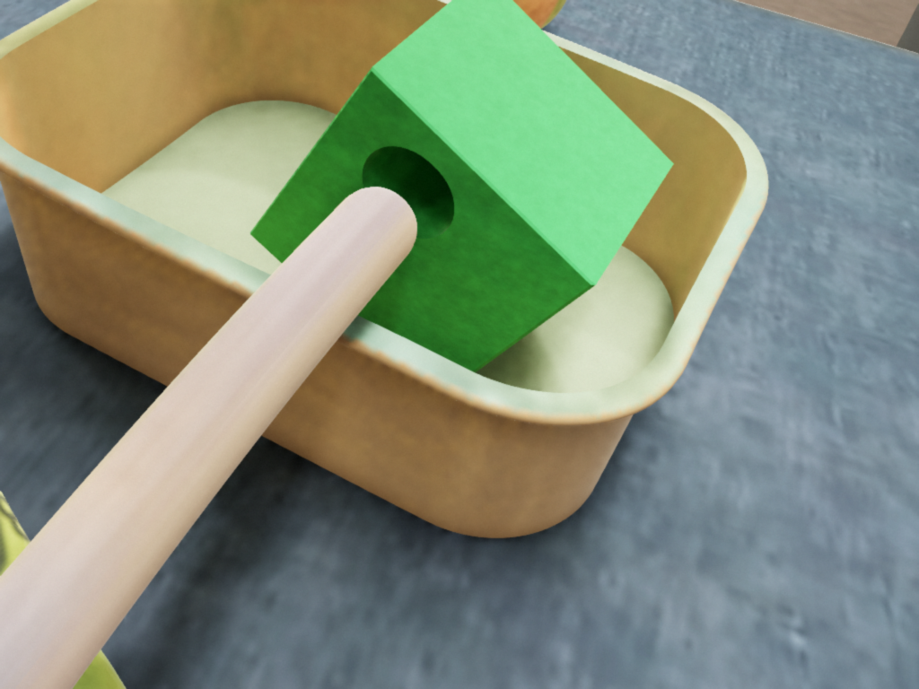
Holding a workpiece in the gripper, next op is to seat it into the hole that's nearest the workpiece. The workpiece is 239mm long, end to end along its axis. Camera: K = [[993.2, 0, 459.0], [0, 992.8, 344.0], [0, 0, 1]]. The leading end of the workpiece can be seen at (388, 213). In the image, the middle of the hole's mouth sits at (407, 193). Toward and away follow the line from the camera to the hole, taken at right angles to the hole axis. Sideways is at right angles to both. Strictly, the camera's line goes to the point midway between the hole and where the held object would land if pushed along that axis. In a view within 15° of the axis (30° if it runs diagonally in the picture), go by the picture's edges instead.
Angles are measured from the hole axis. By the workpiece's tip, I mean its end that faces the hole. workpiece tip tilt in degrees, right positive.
-3
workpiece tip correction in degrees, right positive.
3
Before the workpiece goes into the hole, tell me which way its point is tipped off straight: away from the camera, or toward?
Away
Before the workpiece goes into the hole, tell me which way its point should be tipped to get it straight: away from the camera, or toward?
Toward
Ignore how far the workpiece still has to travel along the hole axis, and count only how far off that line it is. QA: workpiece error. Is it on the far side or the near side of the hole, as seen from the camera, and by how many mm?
Near side, 4.4 mm
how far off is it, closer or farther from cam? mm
closer, 4.4 mm
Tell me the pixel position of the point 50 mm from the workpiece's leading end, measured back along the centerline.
(244, 385)
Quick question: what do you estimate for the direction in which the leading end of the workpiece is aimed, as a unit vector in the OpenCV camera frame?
[0.39, -0.61, 0.69]
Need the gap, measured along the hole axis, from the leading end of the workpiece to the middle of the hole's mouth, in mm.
11.6 mm
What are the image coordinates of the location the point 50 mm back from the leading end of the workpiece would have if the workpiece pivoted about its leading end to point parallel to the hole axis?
(224, 384)
